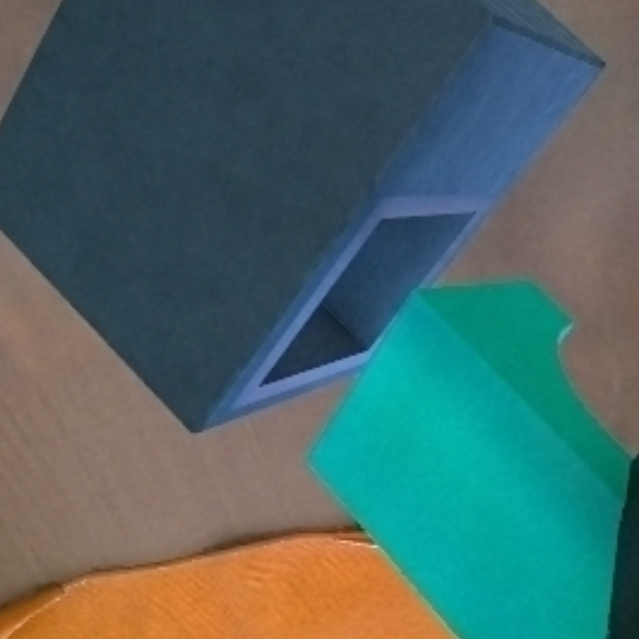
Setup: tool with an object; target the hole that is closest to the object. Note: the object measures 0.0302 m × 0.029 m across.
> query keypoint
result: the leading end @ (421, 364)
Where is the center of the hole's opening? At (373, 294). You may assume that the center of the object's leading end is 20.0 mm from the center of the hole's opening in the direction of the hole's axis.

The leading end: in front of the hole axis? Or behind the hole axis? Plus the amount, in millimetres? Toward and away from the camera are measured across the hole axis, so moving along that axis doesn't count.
In front, 24.8 mm
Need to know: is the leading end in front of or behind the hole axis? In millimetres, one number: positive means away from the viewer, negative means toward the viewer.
-24.8
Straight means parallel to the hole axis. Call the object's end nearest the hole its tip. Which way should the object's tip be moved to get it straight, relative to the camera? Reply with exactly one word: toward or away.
toward
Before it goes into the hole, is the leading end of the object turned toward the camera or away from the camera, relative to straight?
away
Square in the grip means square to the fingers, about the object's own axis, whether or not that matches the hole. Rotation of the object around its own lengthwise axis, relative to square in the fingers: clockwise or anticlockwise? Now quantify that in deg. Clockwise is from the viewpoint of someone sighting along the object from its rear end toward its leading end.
Anticlockwise, 2°
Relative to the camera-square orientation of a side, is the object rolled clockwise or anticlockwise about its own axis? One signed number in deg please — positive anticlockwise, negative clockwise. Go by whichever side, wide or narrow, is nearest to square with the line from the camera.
+31
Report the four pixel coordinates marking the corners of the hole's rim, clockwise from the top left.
(381, 218), (477, 211), (368, 350), (257, 387)
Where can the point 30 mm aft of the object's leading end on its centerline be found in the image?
(567, 517)
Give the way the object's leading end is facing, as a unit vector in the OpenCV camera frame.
[-0.68, -0.67, 0.30]
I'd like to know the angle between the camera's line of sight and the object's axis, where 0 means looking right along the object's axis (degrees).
68°
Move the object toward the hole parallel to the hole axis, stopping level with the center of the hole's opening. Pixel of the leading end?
(325, 268)
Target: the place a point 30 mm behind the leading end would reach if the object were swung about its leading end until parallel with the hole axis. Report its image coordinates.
(573, 515)
